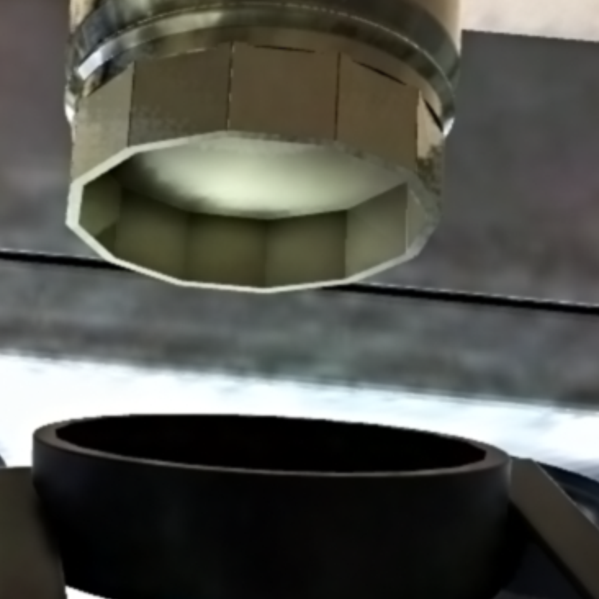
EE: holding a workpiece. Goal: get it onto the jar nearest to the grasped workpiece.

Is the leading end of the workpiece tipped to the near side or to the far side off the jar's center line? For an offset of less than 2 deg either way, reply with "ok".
Near side
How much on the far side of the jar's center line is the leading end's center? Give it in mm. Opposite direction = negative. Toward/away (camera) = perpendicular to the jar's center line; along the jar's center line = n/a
-8.0
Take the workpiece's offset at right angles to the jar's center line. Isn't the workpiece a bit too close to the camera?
Yes
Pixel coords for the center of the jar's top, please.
[248, 220]
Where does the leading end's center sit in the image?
[265, 440]
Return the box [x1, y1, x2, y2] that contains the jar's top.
[64, 131, 437, 291]
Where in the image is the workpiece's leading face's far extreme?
[264, 414]
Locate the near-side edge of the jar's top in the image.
[251, 130]
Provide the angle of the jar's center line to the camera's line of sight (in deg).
65 deg
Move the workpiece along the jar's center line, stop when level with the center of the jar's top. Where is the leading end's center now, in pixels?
[279, 189]
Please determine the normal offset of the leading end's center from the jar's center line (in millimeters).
8.6 mm
